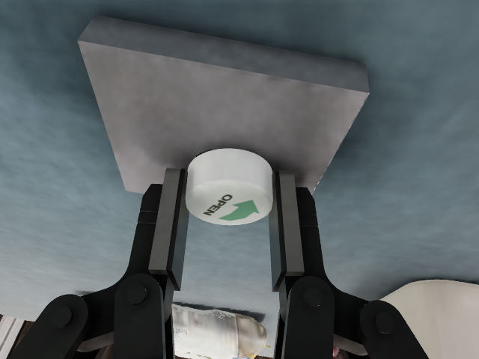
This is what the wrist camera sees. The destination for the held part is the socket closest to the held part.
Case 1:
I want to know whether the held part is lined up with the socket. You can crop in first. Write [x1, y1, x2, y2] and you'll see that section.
[150, 100, 310, 260]
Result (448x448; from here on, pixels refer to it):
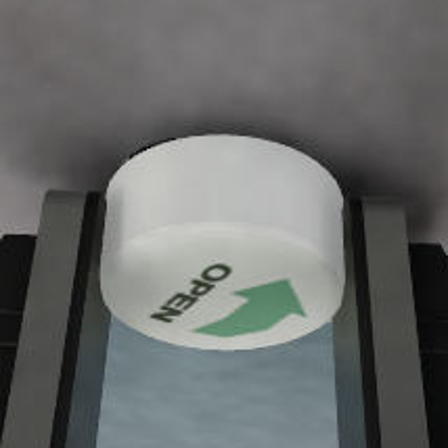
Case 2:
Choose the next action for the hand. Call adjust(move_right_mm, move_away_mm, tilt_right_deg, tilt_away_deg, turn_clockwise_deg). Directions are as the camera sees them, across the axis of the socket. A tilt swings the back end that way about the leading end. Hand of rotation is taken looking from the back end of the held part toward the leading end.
adjust(0.4, 3.7, -7, 0, 0)
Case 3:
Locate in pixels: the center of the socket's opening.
(227, 212)
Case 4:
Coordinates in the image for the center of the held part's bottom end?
(224, 208)
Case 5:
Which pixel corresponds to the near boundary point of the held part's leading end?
(238, 134)
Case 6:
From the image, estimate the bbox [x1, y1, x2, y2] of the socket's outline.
[110, 135, 345, 274]
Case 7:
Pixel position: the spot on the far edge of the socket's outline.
(216, 271)
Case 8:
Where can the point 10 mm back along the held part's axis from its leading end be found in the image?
(222, 272)
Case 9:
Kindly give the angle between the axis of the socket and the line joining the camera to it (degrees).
55
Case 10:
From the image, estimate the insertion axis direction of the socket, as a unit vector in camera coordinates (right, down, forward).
[0.13, -0.82, 0.56]
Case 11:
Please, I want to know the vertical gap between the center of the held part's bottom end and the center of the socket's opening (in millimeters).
2.1
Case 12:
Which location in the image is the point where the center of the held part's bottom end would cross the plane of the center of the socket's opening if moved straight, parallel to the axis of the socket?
(227, 196)
